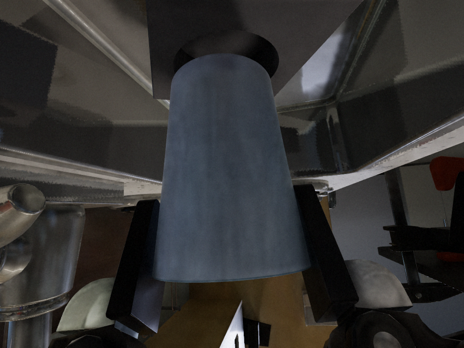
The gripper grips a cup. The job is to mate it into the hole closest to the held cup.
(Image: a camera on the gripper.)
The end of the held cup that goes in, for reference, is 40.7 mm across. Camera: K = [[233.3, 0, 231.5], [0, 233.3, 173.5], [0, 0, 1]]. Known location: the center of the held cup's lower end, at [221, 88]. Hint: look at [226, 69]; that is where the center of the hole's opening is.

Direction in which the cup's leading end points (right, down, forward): [-0.06, -0.96, 0.27]
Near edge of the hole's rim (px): [224, 29]
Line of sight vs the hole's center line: 56 degrees

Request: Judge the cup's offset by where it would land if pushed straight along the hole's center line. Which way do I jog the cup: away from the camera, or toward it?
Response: away

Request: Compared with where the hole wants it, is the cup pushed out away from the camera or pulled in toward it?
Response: Pulled in
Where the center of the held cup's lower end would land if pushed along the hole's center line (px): [219, 65]
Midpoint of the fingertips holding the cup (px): [226, 197]

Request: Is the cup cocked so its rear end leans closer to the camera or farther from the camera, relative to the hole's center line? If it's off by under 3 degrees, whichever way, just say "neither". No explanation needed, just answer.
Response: Closer

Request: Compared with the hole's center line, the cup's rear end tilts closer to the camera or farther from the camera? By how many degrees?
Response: 6 degrees closer
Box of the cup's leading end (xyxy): [171, 51, 270, 114]
